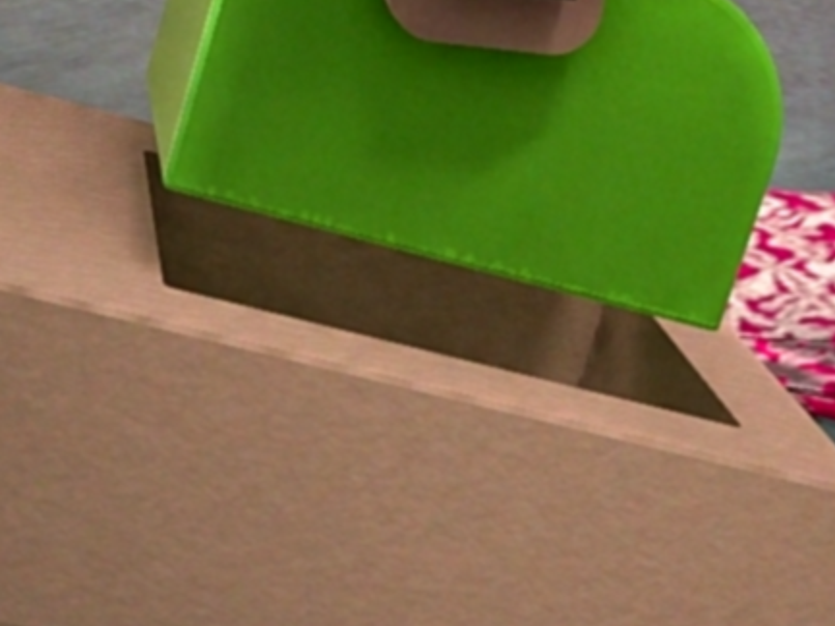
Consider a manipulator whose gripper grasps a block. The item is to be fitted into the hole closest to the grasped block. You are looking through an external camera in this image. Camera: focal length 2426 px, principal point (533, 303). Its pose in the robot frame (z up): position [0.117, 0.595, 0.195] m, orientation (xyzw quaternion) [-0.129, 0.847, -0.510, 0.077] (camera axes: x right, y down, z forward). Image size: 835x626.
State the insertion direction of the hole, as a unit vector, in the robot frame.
[0.21, 0.32, -0.92]
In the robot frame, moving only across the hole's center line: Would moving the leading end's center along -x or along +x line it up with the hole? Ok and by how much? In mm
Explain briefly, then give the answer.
Move right ≈ 4.0 mm, along [-0.94, -0.20, -0.28]
Move farther from the camera ≈ 0.5 mm, along [0.27, -0.93, -0.26]
x: 4.0 × -0.94 + 0.5 × 0.27 = -3.6 mm
Answer: 3.6 mm -x
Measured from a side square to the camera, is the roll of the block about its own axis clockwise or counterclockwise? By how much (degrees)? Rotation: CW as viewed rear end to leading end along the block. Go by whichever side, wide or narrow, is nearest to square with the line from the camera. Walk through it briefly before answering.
Across its leading end, its midline runs from (152, 127) to (656, 262)
Square to the camera, that would run from (155, 117) to (663, 275)
So it's rolled about 11° counterclockwise
Answer: 11° counterclockwise
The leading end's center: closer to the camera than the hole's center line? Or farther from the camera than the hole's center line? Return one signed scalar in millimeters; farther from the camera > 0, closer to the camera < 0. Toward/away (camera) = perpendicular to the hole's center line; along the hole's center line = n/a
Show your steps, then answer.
Leading end at (411, 196), hole at (421, 278)
Gap along the axis ≈ 9.3 mm
Pushed straight in, it lands at (389, 269)
Its miss has a component of 0.9 px closer to the camera
Scale that way ≈ 1.88 px/mm
Offset = 0.9 / 1.88 = 0.5 mm
Answer: -0.5
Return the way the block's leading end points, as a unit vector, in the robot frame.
[0.21, 0.32, -0.92]
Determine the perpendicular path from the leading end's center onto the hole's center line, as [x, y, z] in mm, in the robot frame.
[-3.6, -1.2, -1.2]
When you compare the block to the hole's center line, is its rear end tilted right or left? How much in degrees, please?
0°
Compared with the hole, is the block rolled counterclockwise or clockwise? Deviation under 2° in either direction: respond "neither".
neither
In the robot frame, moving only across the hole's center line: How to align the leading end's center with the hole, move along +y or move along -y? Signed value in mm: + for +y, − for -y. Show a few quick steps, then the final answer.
Move right ≈ 4.0 mm, along [-0.94, -0.20, -0.28]
Move farther from the camera ≈ 0.5 mm, along [0.27, -0.93, -0.26]
y: 4.0 × -0.2 + 0.5 × -0.93 = -1.3 mm
Answer: -1.3
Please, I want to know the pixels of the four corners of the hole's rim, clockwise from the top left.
(142, 149), (618, 273), (744, 429), (163, 286)
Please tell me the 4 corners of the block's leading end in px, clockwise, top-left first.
(144, 76), (603, 202), (719, 335), (162, 189)
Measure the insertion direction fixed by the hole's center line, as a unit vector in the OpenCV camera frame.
[-0.30, 0.93, 0.22]
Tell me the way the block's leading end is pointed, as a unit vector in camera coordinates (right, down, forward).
[-0.30, 0.93, 0.22]
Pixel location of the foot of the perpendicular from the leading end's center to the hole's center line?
(443, 206)
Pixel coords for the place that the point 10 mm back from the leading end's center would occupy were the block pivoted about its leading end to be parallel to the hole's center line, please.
(435, 117)
